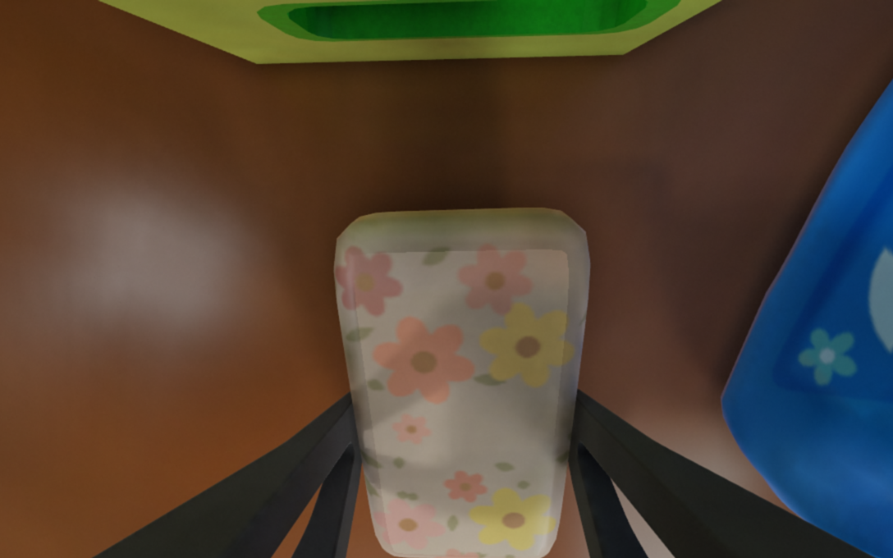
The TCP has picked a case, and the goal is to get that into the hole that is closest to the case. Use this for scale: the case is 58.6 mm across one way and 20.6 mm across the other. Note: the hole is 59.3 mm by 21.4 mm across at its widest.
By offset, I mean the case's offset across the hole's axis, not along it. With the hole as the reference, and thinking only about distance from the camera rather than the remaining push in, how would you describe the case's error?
Further from the camera than the target
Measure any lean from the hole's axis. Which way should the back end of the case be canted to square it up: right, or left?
It should be canted left.
